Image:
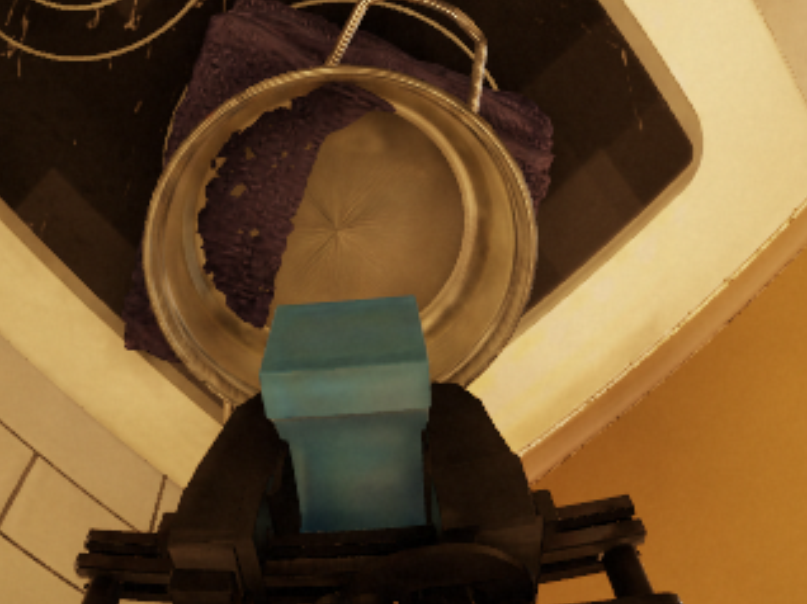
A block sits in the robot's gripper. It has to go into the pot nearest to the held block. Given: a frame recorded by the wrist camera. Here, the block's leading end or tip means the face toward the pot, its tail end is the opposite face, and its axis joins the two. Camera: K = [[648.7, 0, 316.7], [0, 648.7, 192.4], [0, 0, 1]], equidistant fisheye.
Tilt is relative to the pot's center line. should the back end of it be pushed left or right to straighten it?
right
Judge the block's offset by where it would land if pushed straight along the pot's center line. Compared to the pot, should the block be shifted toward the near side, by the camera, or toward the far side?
Toward the near side, 27 mm.
